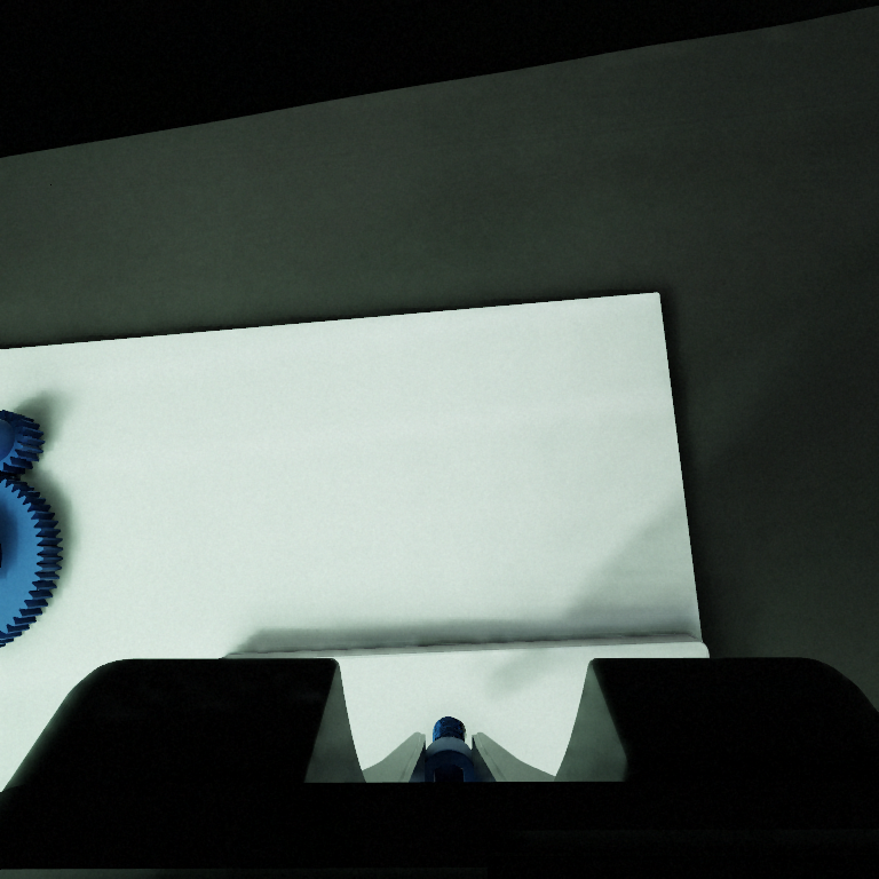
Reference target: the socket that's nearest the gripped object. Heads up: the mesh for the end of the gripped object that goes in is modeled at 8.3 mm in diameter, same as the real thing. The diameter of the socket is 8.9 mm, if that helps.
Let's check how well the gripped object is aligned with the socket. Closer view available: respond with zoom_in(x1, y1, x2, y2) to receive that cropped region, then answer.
zoom_in(370, 650, 540, 820)
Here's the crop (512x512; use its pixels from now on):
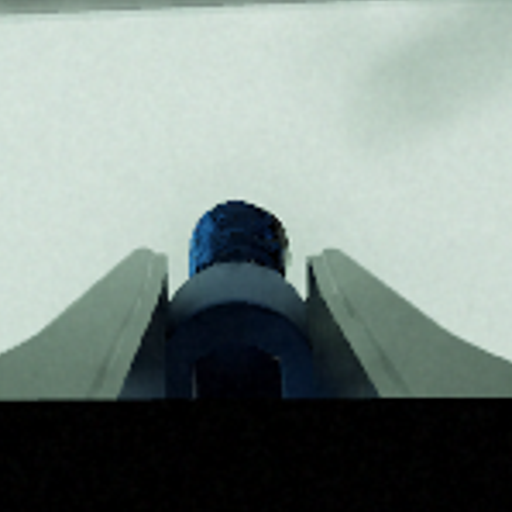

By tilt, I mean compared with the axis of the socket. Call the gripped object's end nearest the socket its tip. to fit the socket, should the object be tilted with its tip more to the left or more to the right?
right

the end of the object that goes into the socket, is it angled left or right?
left

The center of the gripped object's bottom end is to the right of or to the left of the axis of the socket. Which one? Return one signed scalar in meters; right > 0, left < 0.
0.0005

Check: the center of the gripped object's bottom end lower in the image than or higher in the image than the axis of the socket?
higher

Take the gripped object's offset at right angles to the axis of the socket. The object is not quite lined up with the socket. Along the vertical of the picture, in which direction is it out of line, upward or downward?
Upward

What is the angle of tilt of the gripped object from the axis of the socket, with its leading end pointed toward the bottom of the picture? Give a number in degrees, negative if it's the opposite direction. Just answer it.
-5

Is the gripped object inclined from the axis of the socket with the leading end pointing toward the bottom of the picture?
no

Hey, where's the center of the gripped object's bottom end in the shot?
[236, 245]

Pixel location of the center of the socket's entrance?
[243, 253]

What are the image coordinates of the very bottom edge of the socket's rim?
[244, 304]

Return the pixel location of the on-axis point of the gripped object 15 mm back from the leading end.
[235, 315]

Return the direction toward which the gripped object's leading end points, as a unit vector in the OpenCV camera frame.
[0.02, 0.09, 1.00]

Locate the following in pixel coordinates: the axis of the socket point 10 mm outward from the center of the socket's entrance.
[235, 283]

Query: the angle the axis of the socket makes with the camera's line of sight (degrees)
15

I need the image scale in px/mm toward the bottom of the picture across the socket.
11.1

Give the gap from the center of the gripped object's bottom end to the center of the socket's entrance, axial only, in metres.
0.0156

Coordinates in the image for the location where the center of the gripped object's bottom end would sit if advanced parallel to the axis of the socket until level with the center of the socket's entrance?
[249, 201]

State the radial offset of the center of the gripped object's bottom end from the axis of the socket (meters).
0.0047
